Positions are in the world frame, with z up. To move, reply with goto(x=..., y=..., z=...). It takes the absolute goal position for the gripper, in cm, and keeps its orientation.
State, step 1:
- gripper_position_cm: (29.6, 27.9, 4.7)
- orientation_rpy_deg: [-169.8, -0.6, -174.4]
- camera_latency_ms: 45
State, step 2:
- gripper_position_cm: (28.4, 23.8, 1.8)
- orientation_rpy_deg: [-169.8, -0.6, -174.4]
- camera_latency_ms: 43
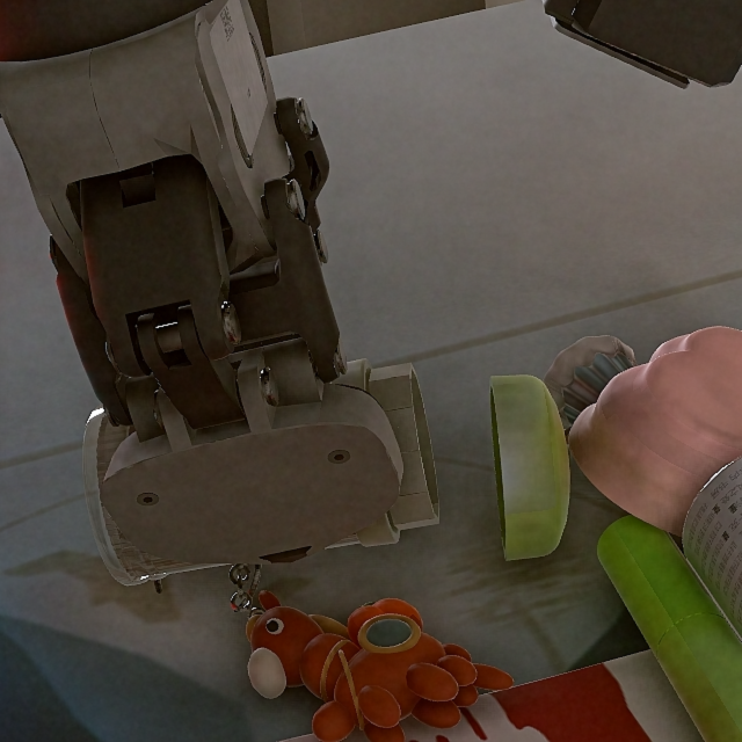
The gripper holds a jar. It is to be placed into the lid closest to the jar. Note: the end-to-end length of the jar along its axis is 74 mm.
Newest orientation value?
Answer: [-169.8, -0.6, -174.4]

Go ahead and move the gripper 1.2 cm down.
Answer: goto(x=28.4, y=23.8, z=0.6)
